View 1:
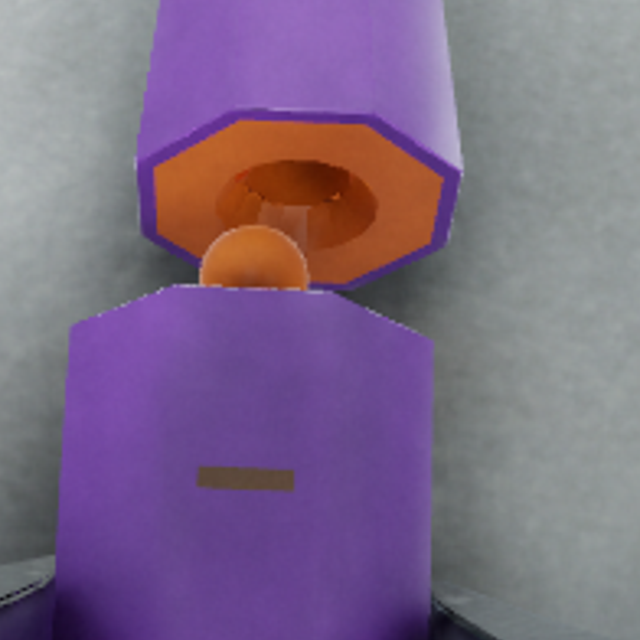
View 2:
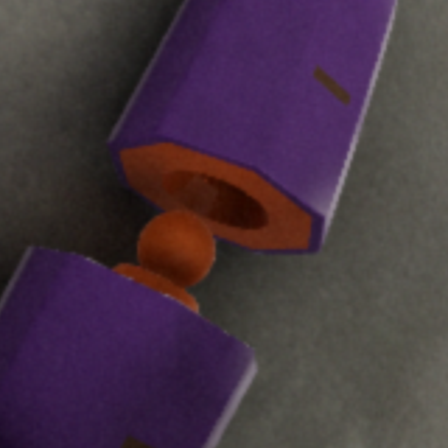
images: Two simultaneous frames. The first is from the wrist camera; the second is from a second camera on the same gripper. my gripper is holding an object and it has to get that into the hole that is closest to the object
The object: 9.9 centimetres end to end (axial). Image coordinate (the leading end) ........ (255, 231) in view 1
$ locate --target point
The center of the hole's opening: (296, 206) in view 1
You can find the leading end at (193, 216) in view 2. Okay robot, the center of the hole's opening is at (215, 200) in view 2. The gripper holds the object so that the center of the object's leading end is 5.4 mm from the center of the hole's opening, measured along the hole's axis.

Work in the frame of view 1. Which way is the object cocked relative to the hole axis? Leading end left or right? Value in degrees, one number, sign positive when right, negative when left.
+0.2

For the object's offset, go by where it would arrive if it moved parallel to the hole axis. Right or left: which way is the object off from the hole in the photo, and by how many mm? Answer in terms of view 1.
Left, 4 mm

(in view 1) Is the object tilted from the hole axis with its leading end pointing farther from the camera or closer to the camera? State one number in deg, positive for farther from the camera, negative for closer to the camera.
-4.4

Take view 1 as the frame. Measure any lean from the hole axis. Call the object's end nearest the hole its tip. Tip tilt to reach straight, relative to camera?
4.4° away from the camera.

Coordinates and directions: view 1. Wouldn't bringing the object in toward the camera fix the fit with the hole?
No

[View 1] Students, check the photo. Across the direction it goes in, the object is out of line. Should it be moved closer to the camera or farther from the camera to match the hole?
Farther

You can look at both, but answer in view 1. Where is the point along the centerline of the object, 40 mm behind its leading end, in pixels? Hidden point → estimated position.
(241, 606)

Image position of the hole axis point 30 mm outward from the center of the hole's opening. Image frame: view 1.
(292, 460)

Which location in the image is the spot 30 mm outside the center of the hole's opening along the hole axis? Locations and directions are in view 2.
(131, 382)

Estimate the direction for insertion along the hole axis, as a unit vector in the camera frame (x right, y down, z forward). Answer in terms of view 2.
[0.43, -0.80, 0.42]

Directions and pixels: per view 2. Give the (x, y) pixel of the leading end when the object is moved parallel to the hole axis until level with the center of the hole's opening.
(208, 184)

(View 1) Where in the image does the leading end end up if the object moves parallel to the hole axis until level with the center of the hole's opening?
(257, 189)
